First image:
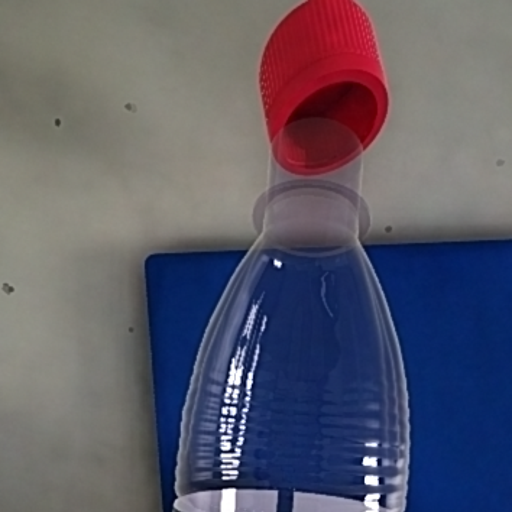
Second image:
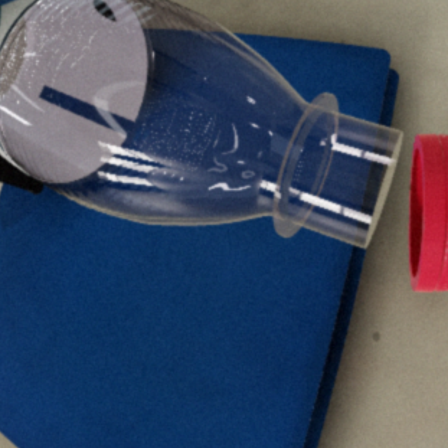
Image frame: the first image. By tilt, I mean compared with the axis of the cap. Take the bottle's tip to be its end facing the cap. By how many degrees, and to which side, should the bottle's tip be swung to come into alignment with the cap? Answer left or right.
16 degrees, left
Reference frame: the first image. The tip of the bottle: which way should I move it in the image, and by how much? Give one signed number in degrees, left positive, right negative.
16°
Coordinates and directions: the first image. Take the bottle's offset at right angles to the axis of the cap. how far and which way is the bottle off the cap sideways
4.6 mm left
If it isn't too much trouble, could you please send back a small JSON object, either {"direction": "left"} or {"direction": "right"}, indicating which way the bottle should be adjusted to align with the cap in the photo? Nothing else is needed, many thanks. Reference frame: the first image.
{"direction": "right"}
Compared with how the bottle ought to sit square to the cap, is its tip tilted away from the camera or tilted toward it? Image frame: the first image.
Away from the camera
